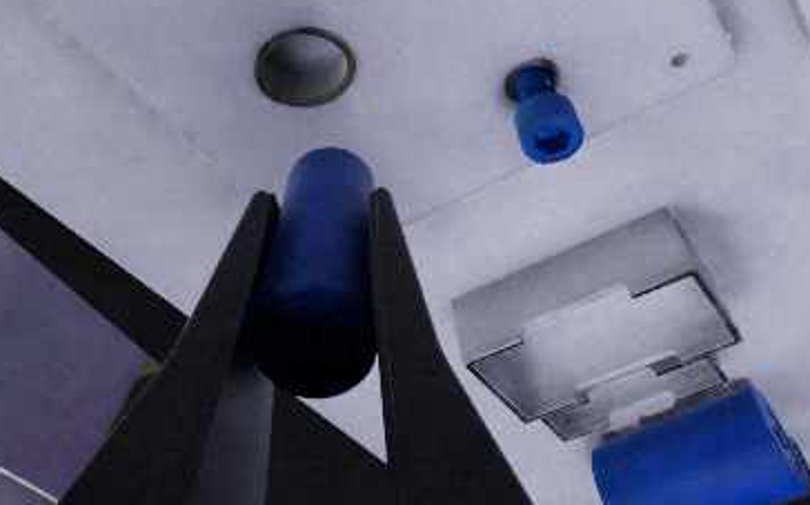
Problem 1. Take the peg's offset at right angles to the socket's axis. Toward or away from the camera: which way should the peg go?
Toward the camera

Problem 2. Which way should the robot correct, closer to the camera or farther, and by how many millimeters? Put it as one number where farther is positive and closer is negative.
-1.0 mm

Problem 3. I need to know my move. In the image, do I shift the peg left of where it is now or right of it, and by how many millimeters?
Left of it, 3.8 mm

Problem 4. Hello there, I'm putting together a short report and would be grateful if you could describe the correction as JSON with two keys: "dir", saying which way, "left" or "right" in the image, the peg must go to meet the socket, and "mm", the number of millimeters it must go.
{"dir": "left", "mm": 3.8}

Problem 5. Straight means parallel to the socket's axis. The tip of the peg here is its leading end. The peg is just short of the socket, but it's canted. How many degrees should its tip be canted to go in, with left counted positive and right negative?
+4.5°

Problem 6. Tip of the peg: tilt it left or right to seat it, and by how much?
Left by 4.5°

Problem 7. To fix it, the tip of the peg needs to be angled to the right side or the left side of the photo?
It needs to be angled to the left side.

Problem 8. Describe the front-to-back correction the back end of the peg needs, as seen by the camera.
Leaning away from the camera

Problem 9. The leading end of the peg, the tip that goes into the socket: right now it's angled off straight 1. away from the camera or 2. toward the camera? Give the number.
1
